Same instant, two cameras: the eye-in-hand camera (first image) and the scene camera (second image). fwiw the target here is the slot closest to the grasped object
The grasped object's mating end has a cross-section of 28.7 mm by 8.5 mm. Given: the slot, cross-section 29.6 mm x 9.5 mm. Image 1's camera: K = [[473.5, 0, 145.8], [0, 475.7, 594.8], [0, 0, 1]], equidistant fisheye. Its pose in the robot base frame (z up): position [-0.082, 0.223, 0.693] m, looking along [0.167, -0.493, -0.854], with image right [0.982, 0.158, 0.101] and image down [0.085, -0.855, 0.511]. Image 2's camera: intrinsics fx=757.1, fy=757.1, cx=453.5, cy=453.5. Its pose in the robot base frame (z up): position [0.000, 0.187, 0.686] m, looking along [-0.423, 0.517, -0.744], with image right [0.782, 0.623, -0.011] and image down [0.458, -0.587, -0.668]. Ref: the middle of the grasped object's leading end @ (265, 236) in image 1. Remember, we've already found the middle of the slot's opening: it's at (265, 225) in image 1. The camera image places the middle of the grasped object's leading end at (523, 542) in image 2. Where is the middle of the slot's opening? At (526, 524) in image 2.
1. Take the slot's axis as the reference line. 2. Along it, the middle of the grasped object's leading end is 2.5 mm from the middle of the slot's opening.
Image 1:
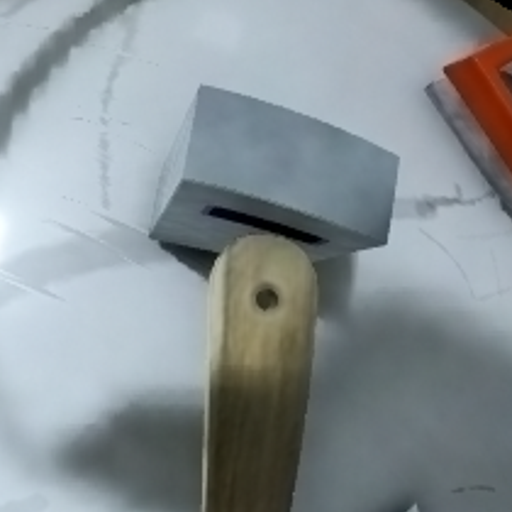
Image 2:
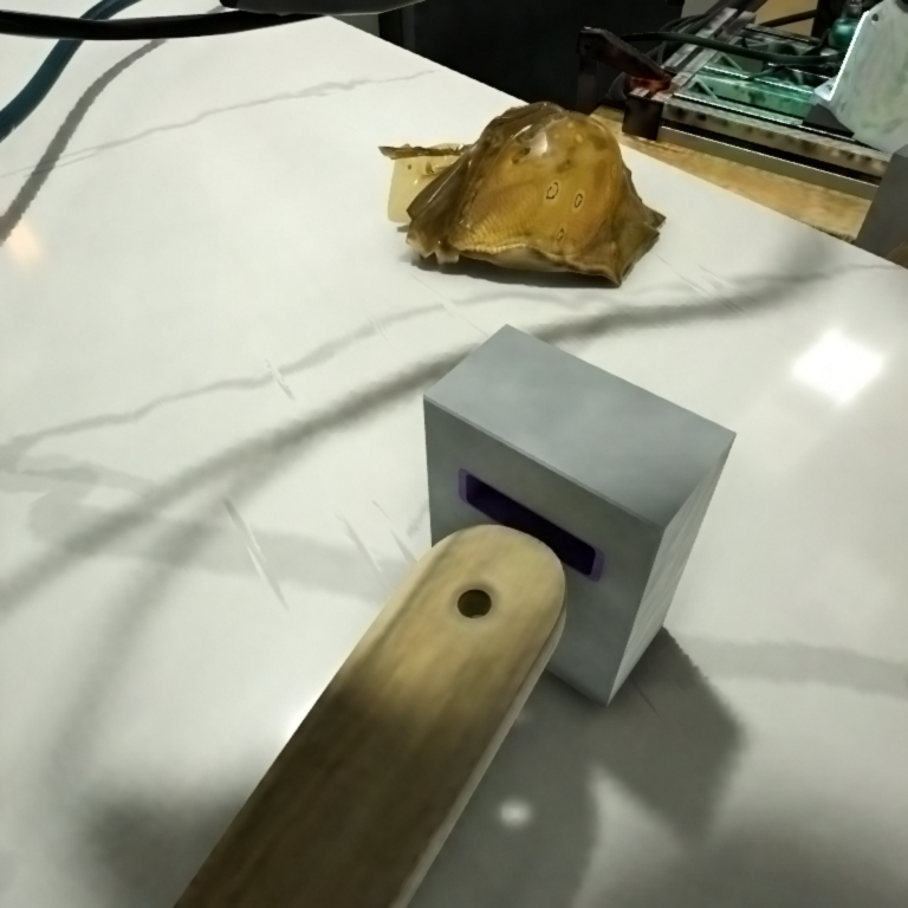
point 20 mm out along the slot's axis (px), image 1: (253, 293)
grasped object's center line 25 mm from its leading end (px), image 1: (262, 323)
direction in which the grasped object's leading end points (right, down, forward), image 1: [0.02, -0.85, -0.52]
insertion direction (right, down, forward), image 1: [0.16, -0.86, -0.49]
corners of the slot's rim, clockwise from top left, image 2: (466, 472), (596, 549), (590, 578), (466, 502)
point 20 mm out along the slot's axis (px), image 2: (462, 595)
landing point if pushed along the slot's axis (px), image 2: (531, 534)
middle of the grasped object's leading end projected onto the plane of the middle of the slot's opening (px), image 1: (267, 228)
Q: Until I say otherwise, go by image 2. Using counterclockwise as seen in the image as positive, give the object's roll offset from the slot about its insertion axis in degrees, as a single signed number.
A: 5
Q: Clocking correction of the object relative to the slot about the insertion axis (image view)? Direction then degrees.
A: CW 5 deg
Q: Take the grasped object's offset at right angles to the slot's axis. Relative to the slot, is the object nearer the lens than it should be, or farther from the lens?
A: Farther
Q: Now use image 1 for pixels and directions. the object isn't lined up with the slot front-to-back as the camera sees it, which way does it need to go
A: forward, toward the camera
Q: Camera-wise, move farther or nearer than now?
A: Nearer
